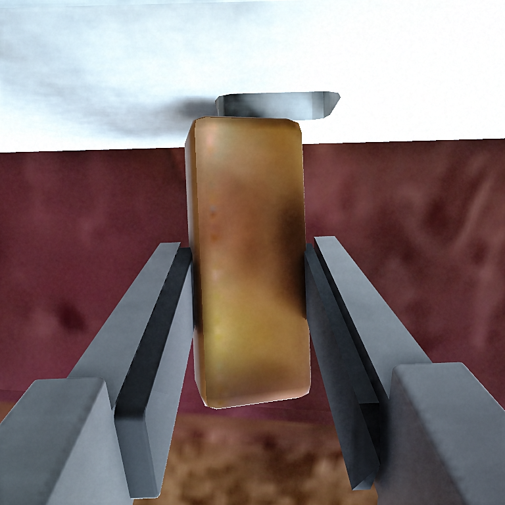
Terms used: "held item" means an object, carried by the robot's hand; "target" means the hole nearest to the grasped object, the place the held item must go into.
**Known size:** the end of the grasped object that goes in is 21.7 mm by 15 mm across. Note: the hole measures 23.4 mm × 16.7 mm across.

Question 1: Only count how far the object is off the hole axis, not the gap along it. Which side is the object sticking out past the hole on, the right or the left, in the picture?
left

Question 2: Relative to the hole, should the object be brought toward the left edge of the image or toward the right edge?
It should be brought toward the right edge.

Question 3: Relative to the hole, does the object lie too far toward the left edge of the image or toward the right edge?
It lies too far toward the left edge.
